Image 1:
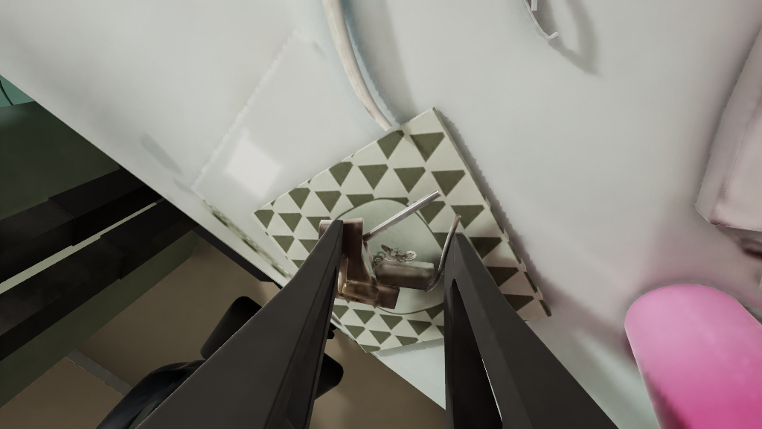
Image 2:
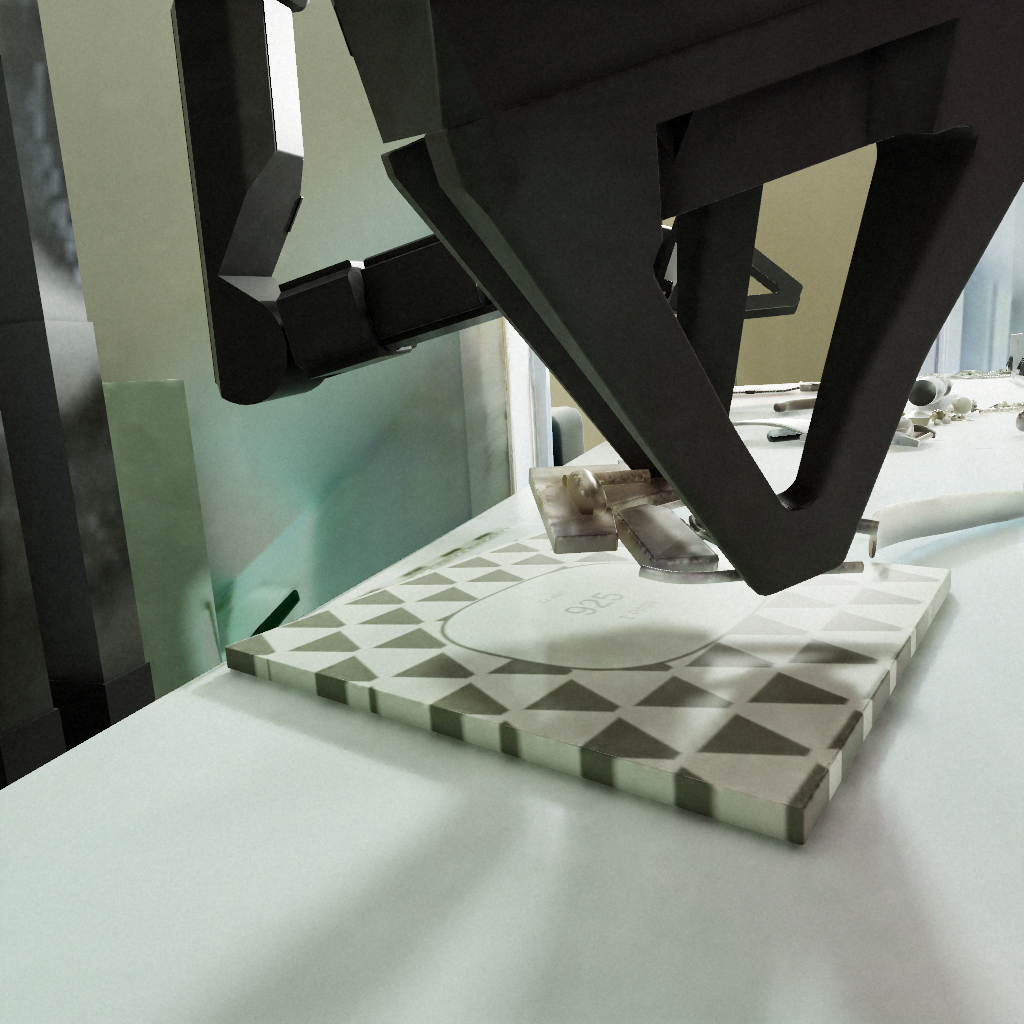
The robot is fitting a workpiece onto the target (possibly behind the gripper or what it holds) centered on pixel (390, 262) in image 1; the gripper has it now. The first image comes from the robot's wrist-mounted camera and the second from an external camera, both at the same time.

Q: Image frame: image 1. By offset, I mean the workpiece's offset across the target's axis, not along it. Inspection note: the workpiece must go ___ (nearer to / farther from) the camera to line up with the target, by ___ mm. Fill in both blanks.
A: Farther from, 12.4 mm
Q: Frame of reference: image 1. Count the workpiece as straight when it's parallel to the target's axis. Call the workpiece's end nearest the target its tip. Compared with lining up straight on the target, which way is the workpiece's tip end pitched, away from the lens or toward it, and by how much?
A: Away from the lens, 5°
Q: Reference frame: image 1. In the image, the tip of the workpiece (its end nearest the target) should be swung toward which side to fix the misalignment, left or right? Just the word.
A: right
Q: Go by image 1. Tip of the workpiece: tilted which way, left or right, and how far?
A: 13° to the left
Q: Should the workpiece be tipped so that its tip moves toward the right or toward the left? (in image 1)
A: Its tip should move toward the right.
